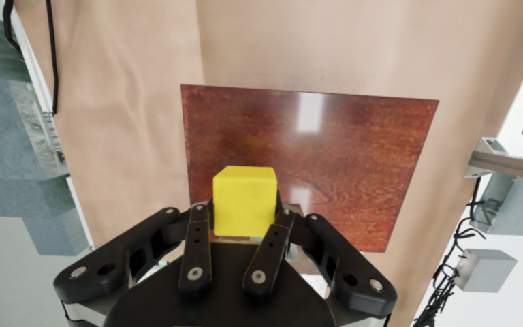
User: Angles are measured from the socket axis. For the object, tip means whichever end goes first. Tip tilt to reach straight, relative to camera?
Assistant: 8° away from the camera.
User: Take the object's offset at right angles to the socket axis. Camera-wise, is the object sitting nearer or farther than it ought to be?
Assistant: nearer
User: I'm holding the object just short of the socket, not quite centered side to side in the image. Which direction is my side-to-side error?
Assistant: Leftward.
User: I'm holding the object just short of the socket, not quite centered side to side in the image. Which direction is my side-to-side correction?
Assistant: Rightward.
